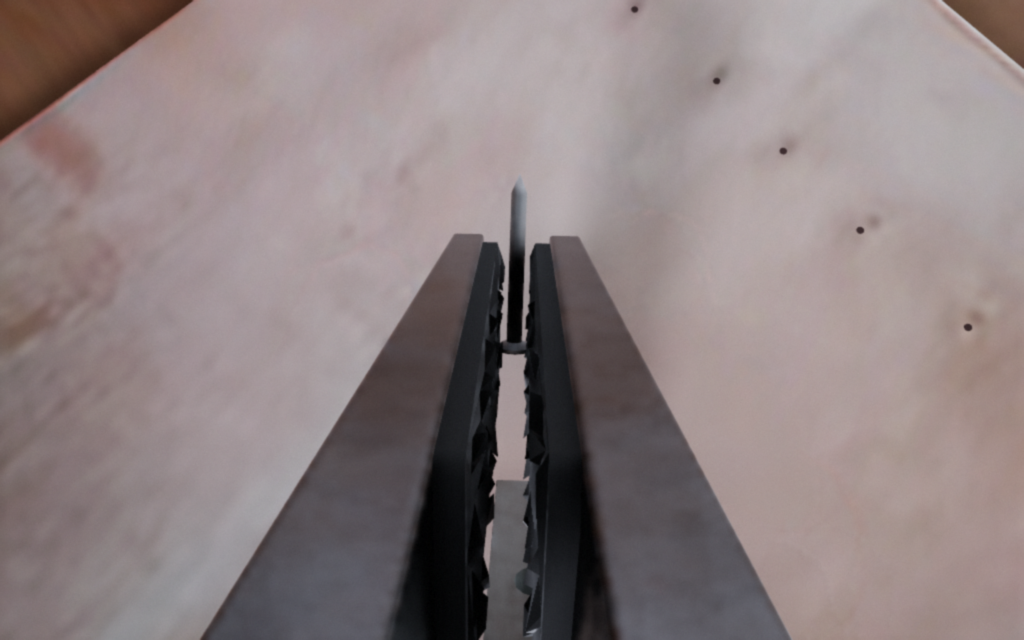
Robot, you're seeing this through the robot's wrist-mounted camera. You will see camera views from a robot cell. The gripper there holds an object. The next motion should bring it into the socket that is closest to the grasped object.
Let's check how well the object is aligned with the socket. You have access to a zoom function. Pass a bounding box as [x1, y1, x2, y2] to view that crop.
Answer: [200, 60, 780, 640]
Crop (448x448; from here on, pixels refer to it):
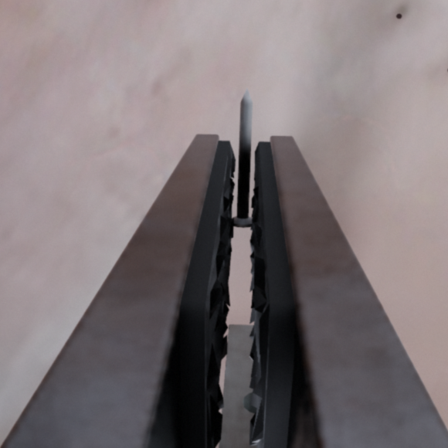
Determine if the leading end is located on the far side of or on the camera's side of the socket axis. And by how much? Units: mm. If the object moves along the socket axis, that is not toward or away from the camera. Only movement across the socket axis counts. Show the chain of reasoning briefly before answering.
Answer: Leading end at (242, 224), socket at (261, 402)
Gap along the axis ≈ 32.2 mm
Pushed straight in, it lands at (239, 382)
Its miss has a component of 19.4 px away from the camera
Scale that way ≈ 3.22 px/mm
Offset = 19.4 / 3.22 = 6.0 mm
Answer: 6.0 mm to the far side
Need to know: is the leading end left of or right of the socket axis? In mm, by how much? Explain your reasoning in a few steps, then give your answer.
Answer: Leading end at (242, 224), socket at (261, 402)
Gap along the axis ≈ 32.2 mm
Pushed straight in, it lands at (239, 382)
Its miss has a component of 22.1 px left
Scale that way ≈ 5.27 px/mm
Offset = 22.1 / 5.27 = 4.2 mm
Answer: 4.2 mm left
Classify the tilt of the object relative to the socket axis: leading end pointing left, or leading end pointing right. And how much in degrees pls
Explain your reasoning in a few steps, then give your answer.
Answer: Leading end at (242, 224)
20 mm back along its center line: (246, 111)
If it were straight, that would be at (244, 111)
The difference has a component of 1.9 px right
At about 5.84 px/mm, that's 1.9 / 5.84 = 0.3 mm
Its tail end leans asin(0.3 / 20) = 1° that way, so its leading end points left
Answer: 1 degree left
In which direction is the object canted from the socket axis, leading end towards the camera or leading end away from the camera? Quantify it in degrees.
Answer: 0 degrees
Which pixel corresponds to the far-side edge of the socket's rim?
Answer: (260, 391)
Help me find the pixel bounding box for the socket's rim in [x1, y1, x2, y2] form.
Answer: [242, 391, 279, 414]
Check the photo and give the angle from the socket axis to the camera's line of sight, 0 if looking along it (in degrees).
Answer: 54
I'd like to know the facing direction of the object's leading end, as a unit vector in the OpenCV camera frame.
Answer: [-0.03, 0.97, 0.23]
